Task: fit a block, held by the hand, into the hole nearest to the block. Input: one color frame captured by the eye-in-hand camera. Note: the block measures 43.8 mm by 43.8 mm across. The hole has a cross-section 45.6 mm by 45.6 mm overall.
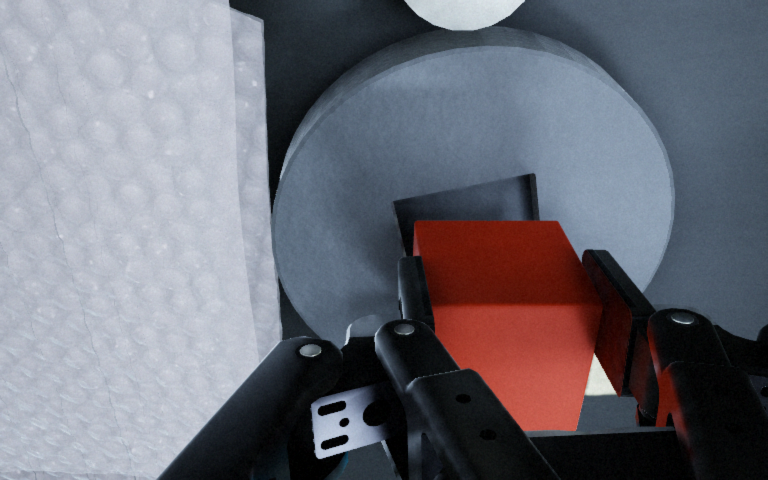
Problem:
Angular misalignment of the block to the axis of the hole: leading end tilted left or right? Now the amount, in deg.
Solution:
left, 1 degree
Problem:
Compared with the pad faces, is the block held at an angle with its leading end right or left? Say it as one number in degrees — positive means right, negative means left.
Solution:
-1
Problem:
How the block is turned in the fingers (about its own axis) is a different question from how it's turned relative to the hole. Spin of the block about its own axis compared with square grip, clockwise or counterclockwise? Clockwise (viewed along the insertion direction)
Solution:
clockwise
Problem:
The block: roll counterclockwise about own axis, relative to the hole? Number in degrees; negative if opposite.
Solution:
-13
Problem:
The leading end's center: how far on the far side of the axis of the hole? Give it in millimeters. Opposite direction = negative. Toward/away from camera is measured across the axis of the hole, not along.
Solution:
+5.1
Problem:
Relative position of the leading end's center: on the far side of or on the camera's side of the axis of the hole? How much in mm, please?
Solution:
far side, 5.1 mm
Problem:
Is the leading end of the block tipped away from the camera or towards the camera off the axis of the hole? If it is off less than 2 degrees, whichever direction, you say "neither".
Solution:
away
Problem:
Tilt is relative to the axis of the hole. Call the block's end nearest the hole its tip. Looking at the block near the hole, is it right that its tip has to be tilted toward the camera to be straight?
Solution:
Yes
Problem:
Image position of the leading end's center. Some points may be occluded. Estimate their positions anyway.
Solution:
(480,279)
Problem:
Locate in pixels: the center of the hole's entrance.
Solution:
(471,246)
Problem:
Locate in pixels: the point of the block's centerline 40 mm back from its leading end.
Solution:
(504,364)
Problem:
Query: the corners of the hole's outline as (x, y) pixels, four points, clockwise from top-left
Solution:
(390,201), (535,172), (545,286), (416,310)
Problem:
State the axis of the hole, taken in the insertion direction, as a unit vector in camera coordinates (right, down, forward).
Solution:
[-0.03, -0.56, 0.83]
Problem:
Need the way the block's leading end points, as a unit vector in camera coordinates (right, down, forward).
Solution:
[-0.03, -0.50, 0.86]
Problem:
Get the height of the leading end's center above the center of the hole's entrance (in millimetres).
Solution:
11.9 mm
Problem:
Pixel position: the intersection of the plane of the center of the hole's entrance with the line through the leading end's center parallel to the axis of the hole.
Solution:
(474,258)
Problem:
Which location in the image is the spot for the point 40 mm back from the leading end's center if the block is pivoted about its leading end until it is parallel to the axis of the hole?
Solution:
(503,371)
